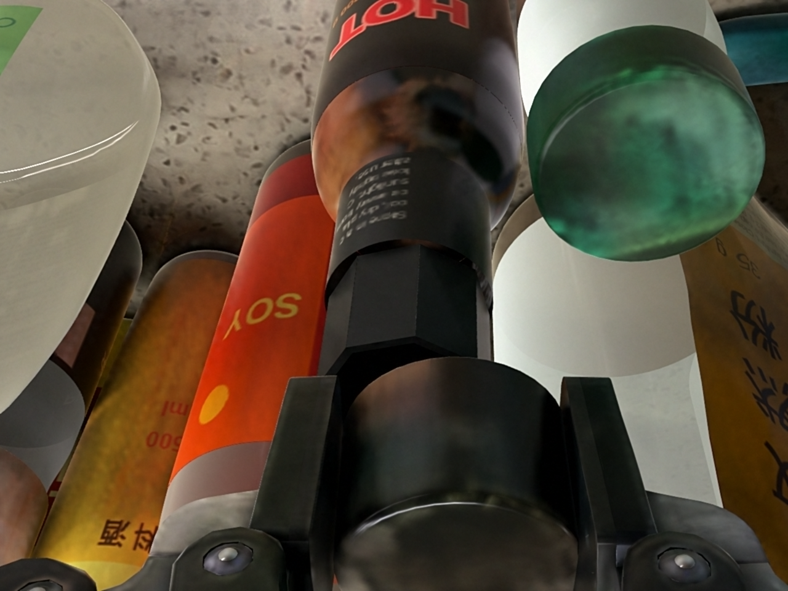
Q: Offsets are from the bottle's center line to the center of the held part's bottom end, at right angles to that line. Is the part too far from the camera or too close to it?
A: Too close to the camera, by 1 mm.
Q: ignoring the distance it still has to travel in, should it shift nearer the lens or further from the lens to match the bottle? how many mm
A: further from the lens, 1 mm
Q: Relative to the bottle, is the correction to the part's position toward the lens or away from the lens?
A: Away from the lens
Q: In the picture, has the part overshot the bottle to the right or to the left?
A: It has overshot to the right.
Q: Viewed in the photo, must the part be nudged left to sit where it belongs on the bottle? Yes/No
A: Yes
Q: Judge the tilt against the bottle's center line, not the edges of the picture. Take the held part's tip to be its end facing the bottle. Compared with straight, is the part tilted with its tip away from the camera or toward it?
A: It's tilted with its tip away from the camera.
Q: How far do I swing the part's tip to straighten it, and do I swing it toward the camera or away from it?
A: 3°, toward the camera
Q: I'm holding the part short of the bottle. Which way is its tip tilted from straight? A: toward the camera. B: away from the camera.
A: B
